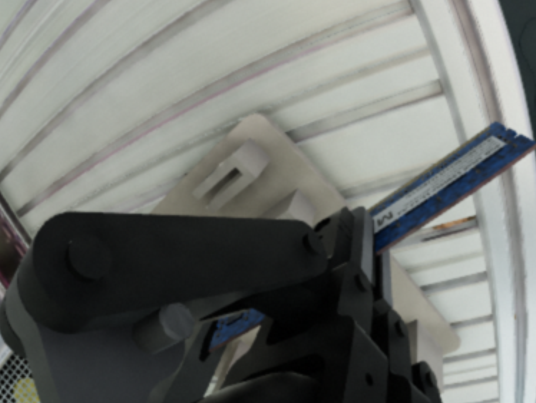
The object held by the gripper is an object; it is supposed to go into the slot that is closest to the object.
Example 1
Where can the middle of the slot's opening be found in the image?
(214, 333)
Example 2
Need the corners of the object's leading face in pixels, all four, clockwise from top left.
(224, 302), (226, 304), (210, 352), (208, 350)
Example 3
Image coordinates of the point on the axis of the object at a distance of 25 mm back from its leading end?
(262, 299)
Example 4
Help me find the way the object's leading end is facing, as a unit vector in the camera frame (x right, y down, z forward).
[-0.77, 0.54, 0.34]
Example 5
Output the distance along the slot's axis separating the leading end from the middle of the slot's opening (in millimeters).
19.9
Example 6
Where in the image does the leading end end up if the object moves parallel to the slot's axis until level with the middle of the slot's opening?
(192, 337)
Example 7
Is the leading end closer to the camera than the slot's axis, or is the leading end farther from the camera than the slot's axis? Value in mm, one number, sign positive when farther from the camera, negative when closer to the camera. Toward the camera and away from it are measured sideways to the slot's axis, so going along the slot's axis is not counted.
-12.8
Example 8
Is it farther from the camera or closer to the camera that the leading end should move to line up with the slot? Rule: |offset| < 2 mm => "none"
farther
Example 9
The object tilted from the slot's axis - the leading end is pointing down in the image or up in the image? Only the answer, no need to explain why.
down
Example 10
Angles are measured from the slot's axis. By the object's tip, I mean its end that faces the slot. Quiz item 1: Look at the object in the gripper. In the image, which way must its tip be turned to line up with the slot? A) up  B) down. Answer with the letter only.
A
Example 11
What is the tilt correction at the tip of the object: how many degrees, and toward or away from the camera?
11° away from the camera
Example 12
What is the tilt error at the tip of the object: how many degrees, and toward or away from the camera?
11° toward the camera
